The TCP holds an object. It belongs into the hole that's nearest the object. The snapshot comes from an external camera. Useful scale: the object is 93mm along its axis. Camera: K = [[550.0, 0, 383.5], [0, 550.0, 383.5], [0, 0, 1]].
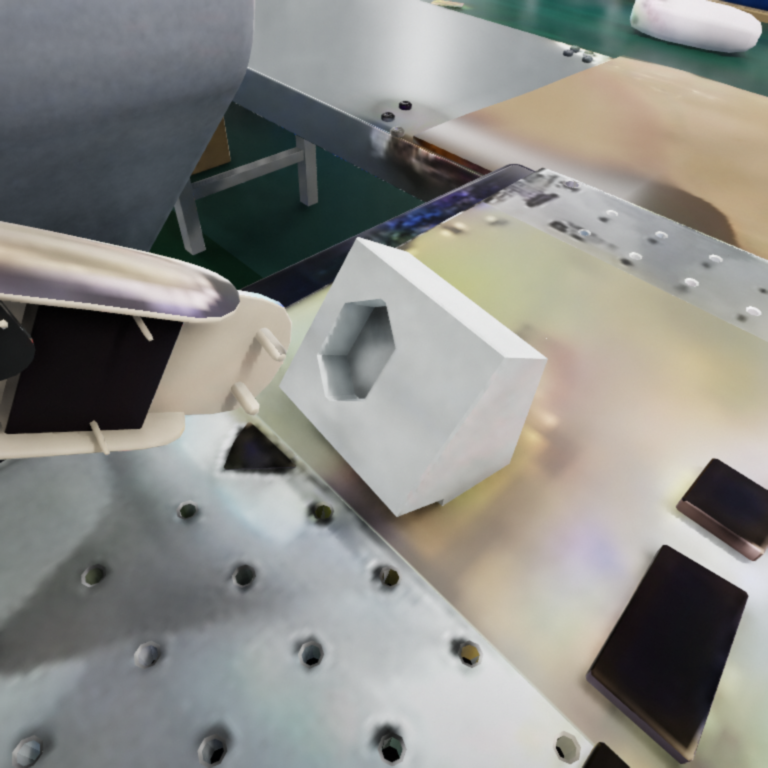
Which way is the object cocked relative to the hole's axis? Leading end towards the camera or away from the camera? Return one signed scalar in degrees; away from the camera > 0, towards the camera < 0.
-5

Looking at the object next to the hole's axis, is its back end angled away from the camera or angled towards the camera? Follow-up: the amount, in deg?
away, 5°

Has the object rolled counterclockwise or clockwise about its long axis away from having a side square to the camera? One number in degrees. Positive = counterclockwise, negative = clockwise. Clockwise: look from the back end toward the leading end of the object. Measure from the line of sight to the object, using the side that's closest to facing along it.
-34

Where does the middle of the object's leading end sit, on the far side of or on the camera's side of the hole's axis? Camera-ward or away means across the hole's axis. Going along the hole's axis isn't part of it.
far side

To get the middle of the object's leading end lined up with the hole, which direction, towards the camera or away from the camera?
towards

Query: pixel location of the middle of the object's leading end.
[281, 360]

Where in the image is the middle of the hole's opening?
[354, 351]

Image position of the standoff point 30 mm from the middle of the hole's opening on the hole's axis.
[257, 348]

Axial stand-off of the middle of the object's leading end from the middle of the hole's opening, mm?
20.4 mm

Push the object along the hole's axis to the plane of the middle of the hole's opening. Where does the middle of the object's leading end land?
[343, 361]
